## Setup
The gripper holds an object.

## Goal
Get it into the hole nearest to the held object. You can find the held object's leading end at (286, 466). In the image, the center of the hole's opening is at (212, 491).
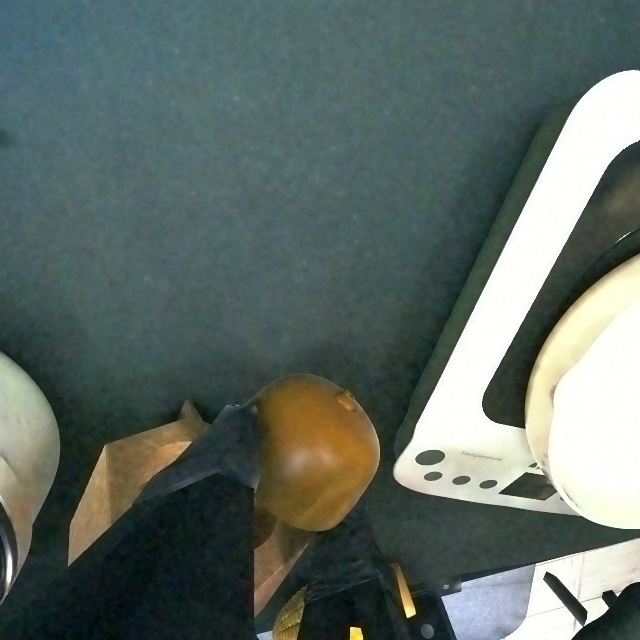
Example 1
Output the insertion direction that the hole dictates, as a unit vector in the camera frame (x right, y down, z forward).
[-0.47, 0.83, 0.31]
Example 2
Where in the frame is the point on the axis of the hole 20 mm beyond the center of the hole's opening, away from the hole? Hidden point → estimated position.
(235, 450)
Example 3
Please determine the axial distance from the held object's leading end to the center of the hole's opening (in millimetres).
32 mm
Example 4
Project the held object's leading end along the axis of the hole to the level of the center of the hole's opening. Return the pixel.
(242, 536)
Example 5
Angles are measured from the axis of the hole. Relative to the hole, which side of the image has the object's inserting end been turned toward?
Left
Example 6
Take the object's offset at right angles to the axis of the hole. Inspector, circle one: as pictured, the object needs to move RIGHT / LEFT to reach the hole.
Left
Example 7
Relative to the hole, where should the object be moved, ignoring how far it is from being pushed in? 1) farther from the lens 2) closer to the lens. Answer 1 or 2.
1
